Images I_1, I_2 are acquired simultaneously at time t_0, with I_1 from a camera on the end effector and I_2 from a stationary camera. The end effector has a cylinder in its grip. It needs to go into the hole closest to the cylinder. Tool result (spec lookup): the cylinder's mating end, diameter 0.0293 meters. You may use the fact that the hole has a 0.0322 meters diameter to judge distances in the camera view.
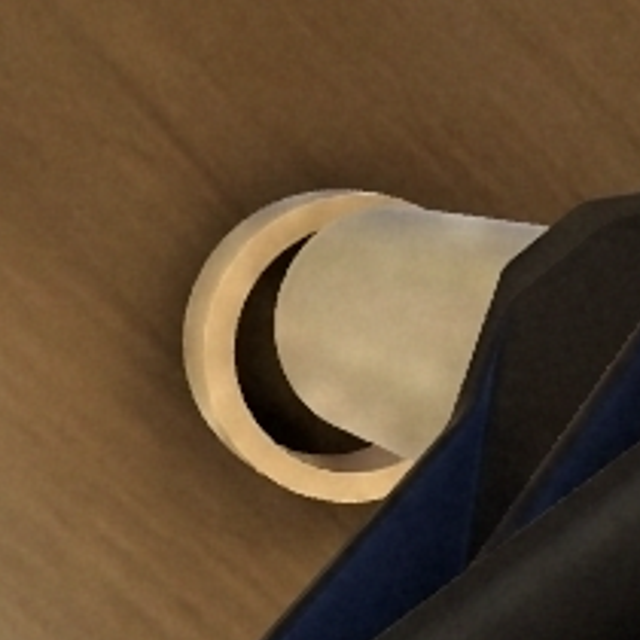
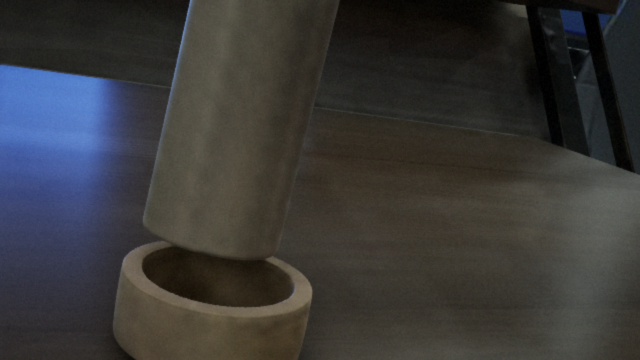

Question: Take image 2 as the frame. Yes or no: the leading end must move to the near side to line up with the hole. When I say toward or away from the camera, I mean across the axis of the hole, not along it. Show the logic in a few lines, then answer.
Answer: Image 2: leading end at (210, 237), hole at (219, 273)
Image 1: leading end at (384, 320), hole at (359, 348)
Let g be the gap along the axis, d the offset away from image 2's camera, and s the offset to the right in image 2
s ≈ -3.3 mm
In image 2 it looks 7.3 mm out along the axis: 0.93 g + 0.36 d = 7.3
In image 1 it looks -4.5 mm across the axis (down is positive): -0.74 d + 0.67 s = -4.5
Solving: g = 6.7 mm, d = 3.1 mm
Answer: Yes

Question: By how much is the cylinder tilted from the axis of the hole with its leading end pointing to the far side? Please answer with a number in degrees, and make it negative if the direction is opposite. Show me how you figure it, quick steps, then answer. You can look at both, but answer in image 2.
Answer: If it were straight, the cylinder would be seen about 71° from end-on
It's seen about 75° from end-on
Its rear end leans 75 - 71 = 4° to the far side, so its leading end points to the near side
Answer: -4

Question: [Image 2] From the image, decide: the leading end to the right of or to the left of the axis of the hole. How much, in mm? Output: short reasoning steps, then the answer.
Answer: Leading end at (210, 237), hole at (219, 273)
Gap along the axis ≈ 6.6 mm
Pushed straight in, it lands at (205, 265)
Its miss has a component of 15.5 px left
Scale that way ≈ 4.7 px/mm
Offset = 15.5 / 4.7 = 3.3 mm
Answer: Left, 3.3 mm

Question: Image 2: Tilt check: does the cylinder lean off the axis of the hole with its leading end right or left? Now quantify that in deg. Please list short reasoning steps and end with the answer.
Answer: Leading end at (210, 237)
30 mm back along its center line: (243, 100)
If it were straight, that would be at (235, 100)
The difference has a component of 7.7 px right
At about 4.88 px/mm, that's 7.7 / 4.88 = 1.6 mm
Its rear end leans asin(1.6 / 30) = 3° that way, so its leading end points left
Answer: Left, 3°
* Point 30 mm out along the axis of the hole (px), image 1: (428, 376)
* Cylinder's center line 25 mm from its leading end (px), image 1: (460, 344)
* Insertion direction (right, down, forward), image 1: [-0.37, -0.07, 0.93]
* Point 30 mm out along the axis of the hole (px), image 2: (245, 137)
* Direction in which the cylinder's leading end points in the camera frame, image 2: [-0.25, 0.96, 0.15]
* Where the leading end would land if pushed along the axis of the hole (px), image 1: (369, 315)
